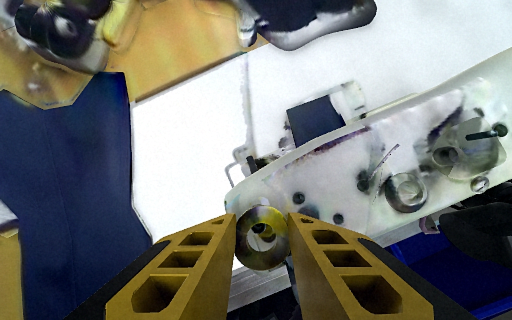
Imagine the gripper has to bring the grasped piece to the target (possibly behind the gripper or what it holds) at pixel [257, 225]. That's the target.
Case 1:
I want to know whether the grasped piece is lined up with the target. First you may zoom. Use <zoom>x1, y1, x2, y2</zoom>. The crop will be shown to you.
<zoom>210, 200, 310, 300</zoom>
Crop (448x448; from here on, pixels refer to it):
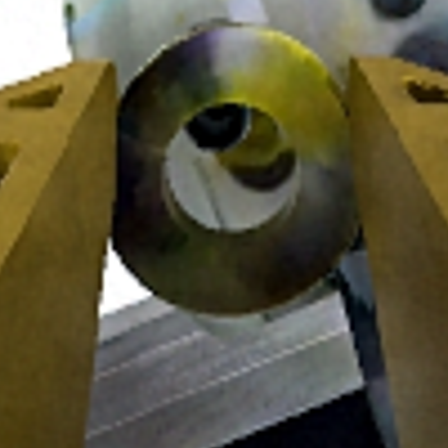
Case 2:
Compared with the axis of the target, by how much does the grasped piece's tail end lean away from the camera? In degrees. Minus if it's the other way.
-2
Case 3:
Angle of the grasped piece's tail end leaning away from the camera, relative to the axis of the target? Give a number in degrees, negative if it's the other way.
-2
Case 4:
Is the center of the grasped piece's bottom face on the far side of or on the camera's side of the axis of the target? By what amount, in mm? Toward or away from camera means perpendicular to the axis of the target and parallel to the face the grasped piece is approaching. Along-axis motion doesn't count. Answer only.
Far side, 2.5 mm
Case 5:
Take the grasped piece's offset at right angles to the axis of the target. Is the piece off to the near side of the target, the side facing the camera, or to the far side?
far
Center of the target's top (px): (214, 115)
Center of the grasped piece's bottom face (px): (228, 158)
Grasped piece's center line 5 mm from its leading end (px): (228, 173)
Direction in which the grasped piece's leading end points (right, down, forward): [0.04, 0.11, 0.99]
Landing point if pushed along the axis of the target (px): (229, 133)
